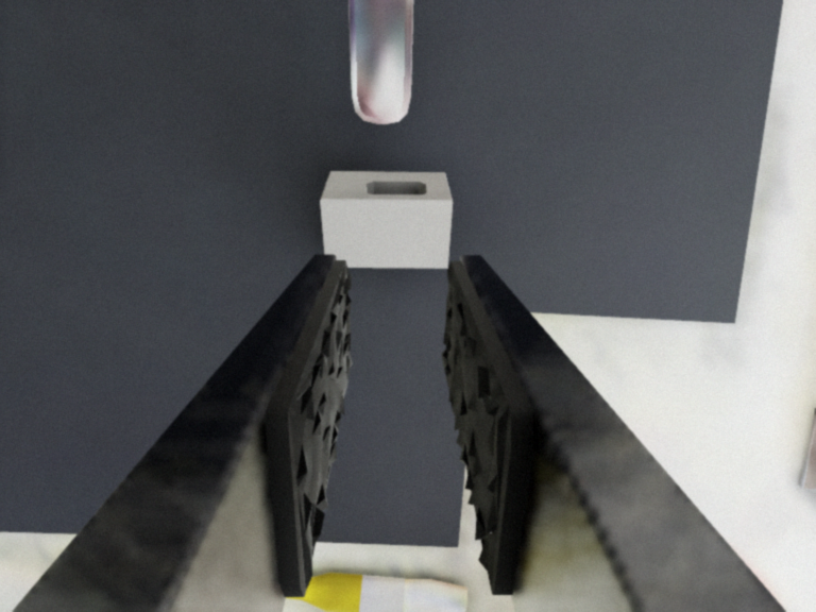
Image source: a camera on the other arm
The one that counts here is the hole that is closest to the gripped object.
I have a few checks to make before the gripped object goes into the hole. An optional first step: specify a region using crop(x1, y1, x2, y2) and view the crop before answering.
crop(230, 0, 550, 320)
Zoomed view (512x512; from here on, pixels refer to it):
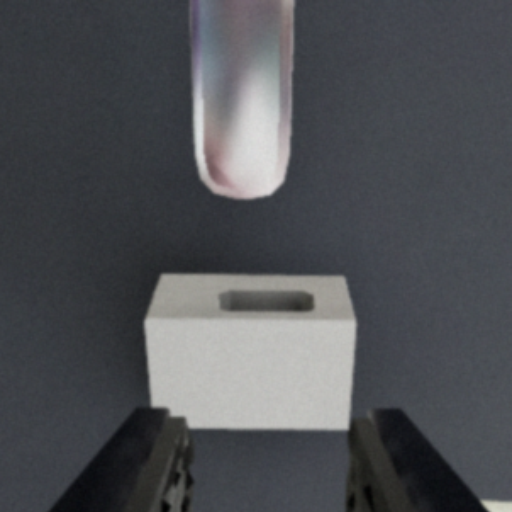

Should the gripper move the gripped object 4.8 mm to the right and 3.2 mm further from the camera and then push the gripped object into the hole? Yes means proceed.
No. Twist the gripped object 3 deg anticlockwise, as seen from its back end. Then make that move, and slide it straight in.
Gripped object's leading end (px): (243, 195)
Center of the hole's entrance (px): (266, 300)
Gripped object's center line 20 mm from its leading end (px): (242, 82)
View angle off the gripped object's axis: 78 deg
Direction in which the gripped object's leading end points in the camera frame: [-0.03, 0.84, 0.54]
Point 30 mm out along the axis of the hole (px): (267, 154)
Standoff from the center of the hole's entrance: 22.8 mm
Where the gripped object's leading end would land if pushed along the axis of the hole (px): (244, 305)
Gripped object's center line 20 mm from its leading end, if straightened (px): (242, 82)
